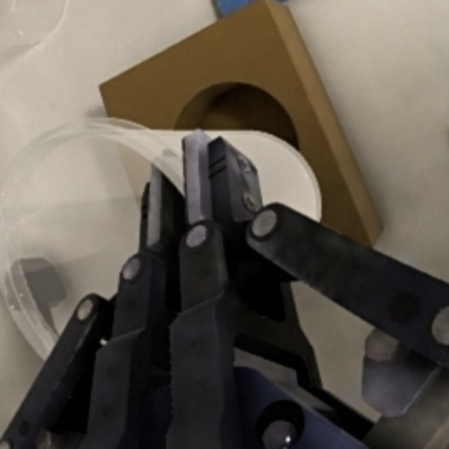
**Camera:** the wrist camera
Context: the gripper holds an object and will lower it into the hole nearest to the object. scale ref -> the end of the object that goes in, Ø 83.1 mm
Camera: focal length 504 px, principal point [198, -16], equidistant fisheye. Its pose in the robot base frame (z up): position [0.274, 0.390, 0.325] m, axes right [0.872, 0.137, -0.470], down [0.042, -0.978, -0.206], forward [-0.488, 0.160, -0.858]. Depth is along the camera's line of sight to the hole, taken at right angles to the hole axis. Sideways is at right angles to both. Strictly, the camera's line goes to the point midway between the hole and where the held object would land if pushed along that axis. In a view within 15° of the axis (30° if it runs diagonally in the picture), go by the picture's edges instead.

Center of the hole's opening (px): [231, 151]
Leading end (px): [249, 203]
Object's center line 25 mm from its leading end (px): [229, 212]
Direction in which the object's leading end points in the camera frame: [0.47, 0.20, 0.86]
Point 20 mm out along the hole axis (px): [216, 154]
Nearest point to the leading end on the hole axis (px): [210, 155]
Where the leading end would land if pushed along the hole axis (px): [267, 194]
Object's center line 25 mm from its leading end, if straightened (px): [229, 212]
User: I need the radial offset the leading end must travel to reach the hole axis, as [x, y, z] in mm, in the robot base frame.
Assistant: [-26.7, 21.3, 0.0]
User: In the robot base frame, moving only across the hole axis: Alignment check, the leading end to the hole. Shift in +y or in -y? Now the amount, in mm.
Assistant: 21 mm +y
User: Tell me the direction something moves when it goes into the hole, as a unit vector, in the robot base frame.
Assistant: [0.00, 0.00, -1.00]
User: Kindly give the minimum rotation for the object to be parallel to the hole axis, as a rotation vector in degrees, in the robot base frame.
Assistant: [-1, 0, 0]
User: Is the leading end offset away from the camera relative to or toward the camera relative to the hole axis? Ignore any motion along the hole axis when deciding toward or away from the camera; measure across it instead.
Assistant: Toward
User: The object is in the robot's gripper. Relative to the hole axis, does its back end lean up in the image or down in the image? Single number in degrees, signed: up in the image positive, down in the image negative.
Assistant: -1
